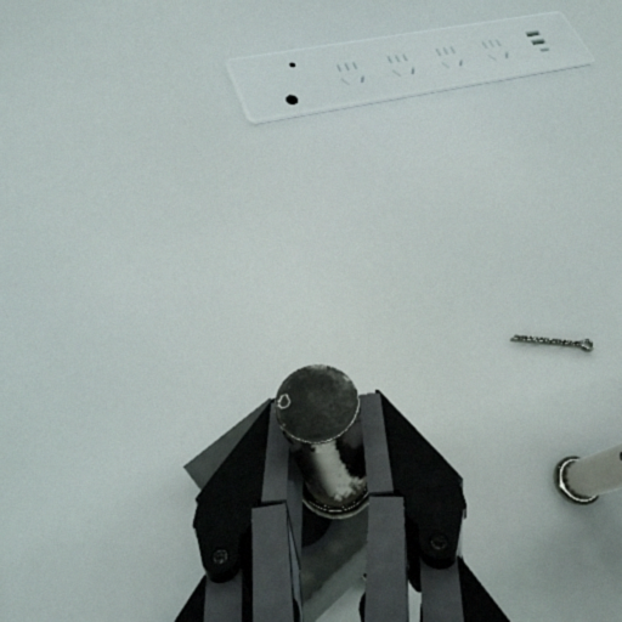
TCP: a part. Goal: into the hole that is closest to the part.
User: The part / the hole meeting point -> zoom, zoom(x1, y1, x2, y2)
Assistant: zoom(230, 290, 540, 600)
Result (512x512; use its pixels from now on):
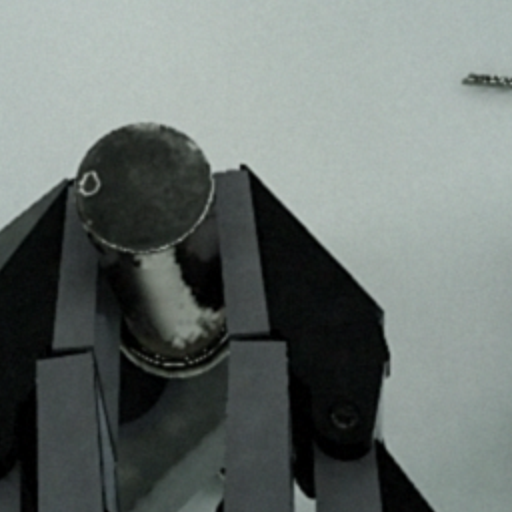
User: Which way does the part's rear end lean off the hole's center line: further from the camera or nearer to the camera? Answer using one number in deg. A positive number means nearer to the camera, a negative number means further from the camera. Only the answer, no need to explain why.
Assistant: +4
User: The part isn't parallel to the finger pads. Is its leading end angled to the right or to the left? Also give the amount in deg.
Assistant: 0°
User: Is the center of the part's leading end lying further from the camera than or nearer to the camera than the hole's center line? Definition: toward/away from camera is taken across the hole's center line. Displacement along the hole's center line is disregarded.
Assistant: Nearer
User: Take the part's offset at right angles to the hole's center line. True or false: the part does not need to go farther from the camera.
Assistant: False
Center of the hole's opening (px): (110, 363)
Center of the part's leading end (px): (176, 310)
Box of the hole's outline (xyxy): [52, 304, 170, 426]
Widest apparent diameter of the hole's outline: 123 px
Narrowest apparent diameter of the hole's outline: 116 px
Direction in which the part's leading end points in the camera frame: [0.11, 0.51, 0.85]
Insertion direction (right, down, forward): [0.12, 0.57, 0.81]
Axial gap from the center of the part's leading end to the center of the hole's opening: 33 mm
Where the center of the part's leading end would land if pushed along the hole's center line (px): (189, 362)
